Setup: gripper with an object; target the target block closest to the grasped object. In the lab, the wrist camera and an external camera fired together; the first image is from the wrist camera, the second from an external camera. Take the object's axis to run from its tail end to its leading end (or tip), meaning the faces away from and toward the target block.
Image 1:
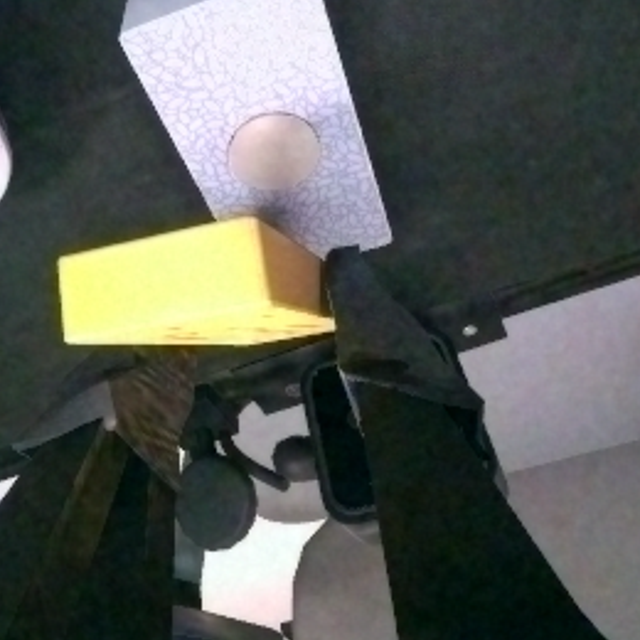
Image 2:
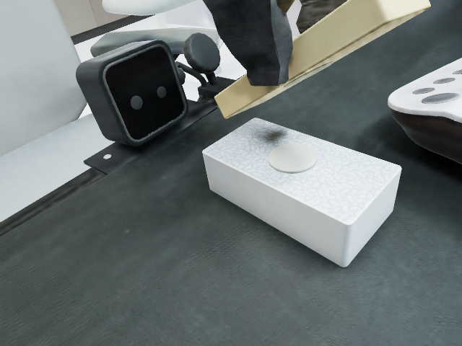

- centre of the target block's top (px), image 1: (274, 154)
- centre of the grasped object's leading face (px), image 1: (244, 267)
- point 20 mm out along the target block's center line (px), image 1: (285, 220)
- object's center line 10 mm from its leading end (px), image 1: (253, 328)
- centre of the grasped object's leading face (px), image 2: (308, 75)
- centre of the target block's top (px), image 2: (292, 156)
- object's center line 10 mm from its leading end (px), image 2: (296, 48)
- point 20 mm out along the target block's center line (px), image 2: (291, 109)
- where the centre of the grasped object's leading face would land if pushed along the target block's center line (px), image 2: (308, 148)
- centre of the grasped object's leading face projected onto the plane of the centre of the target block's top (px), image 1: (235, 160)
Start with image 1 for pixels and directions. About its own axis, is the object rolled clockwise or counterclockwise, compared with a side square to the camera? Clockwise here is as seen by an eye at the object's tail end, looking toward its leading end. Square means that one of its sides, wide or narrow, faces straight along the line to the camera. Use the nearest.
counterclockwise
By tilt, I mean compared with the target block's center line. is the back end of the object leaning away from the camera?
yes
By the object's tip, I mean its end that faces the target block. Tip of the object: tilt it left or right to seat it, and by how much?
Right by 2.3°
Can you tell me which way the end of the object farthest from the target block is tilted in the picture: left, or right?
Right
